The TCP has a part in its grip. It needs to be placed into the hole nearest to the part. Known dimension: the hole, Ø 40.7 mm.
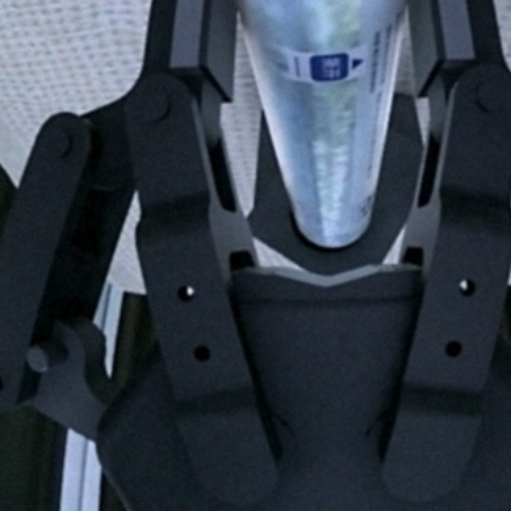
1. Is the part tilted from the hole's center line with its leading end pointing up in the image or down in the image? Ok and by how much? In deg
Down, 9°
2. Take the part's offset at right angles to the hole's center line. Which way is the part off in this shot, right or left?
It's off to the right.
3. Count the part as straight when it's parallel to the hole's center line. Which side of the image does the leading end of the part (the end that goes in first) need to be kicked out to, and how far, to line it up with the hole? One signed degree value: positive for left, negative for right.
2°
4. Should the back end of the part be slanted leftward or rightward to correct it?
It should be slanted rightward.
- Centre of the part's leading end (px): [332, 211]
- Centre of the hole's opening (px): [328, 212]
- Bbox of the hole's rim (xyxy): [288, 173, 368, 252]
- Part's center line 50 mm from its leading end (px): [330, 172]
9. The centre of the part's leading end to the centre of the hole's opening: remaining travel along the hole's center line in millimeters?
Hard to tell from nearly end-on: about 0 to 20 mm. A look from the side would settle it.
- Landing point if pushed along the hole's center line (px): [332, 212]
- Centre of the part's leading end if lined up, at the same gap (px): [328, 211]
